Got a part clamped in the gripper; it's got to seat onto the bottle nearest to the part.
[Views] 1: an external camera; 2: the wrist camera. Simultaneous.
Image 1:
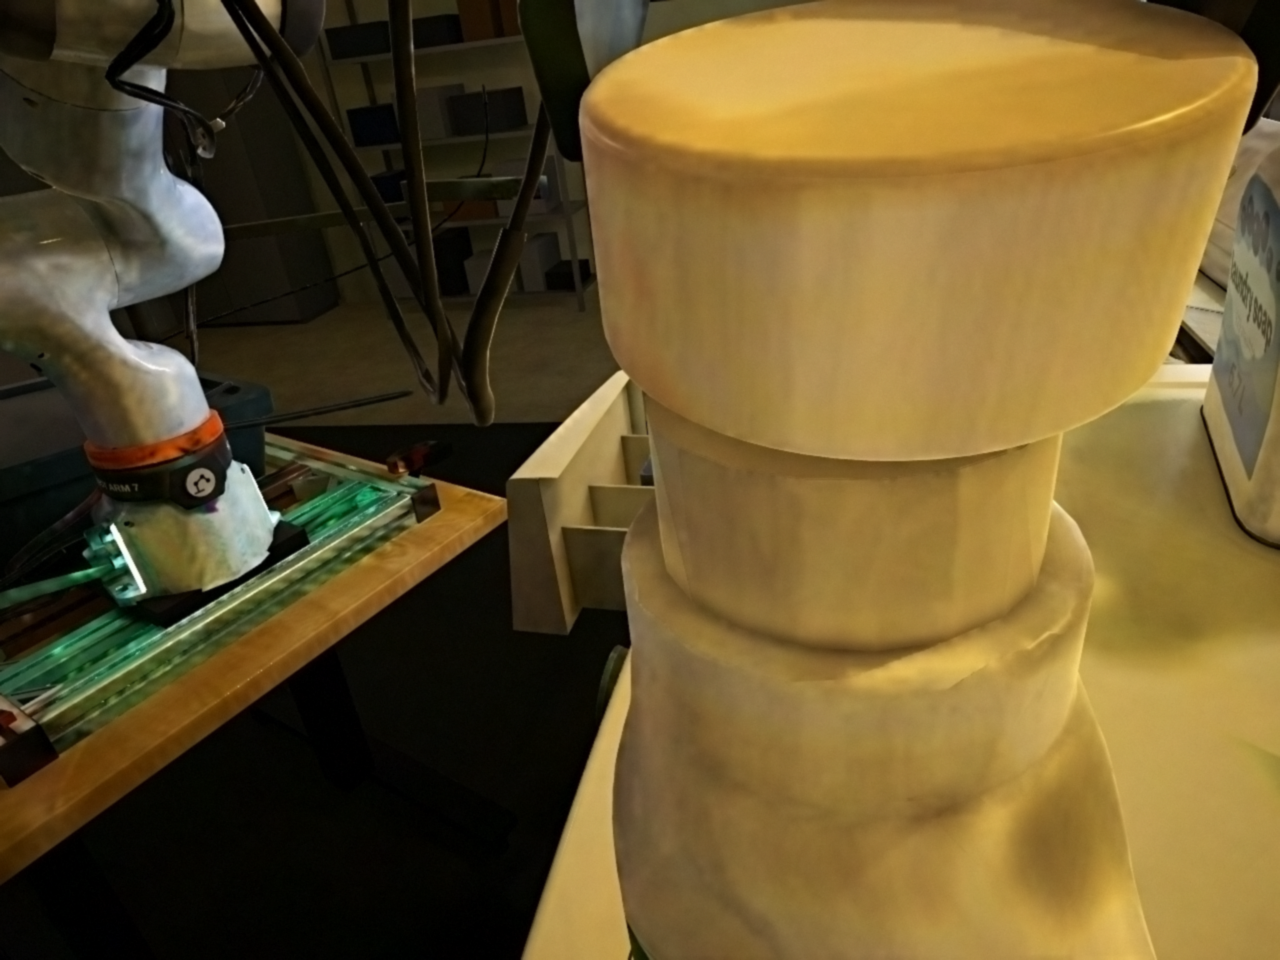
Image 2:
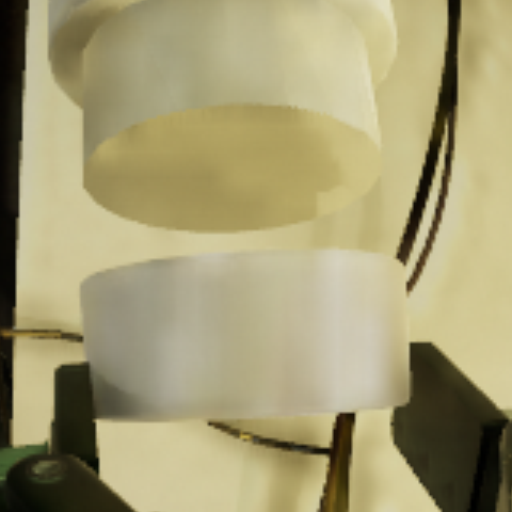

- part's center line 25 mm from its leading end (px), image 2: (249, 404)
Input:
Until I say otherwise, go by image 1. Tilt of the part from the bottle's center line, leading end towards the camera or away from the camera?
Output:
away
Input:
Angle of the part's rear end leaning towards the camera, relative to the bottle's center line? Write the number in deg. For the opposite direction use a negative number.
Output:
11
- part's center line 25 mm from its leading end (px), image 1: (884, 70)
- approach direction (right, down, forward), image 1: [0.11, 0.87, 0.47]
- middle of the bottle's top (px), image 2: (234, 178)
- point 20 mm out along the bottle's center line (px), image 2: (240, 281)
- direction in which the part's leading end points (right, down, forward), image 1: [0.11, 0.76, 0.64]
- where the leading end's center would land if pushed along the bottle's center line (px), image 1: (863, 415)
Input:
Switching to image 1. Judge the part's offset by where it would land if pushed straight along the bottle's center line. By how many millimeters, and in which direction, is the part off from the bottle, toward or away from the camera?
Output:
10.9 mm toward the camera
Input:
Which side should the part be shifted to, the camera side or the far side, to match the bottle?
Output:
The far side, 10.9 mm.
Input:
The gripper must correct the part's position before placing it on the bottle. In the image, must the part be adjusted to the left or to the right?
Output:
To the left
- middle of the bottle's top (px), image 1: (844, 382)
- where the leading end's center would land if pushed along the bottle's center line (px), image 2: (237, 202)
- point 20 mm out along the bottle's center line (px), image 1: (846, 234)
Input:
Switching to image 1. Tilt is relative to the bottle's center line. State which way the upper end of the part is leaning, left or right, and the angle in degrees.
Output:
Right, 3 degrees
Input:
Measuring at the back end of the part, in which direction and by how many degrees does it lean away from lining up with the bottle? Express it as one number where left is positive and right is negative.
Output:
-3°
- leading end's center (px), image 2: (241, 272)
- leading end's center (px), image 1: (865, 302)
